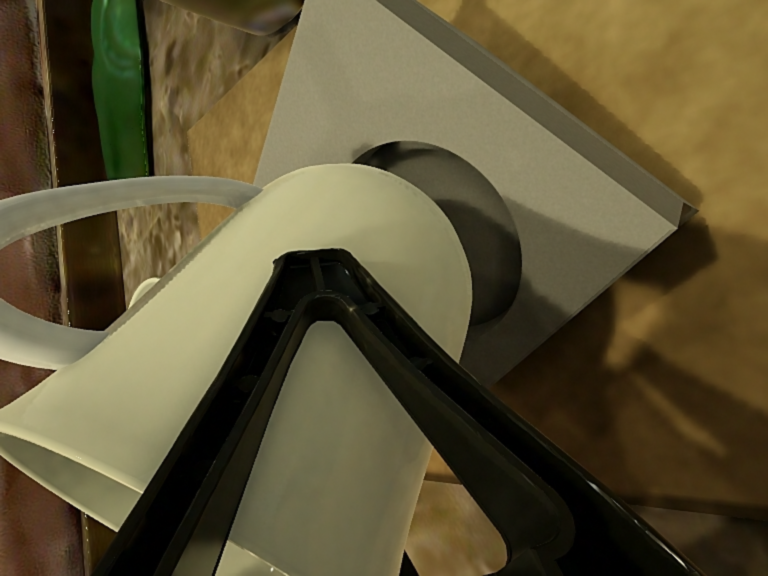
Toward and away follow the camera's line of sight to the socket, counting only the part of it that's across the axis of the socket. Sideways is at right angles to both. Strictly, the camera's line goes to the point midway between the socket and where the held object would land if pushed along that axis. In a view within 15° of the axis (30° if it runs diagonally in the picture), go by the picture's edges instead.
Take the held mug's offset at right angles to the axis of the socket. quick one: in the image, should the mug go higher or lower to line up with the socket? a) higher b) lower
b

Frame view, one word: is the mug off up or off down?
up

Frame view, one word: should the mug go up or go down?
down

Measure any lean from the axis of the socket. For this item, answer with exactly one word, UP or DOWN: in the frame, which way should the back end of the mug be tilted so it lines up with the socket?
UP

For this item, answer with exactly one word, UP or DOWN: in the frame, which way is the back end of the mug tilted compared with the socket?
DOWN

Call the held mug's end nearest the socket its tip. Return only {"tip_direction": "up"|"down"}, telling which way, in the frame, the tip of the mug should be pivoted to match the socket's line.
{"tip_direction": "down"}

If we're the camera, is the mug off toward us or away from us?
away from us

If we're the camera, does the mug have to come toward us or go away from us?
toward us

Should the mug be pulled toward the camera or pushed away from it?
pulled
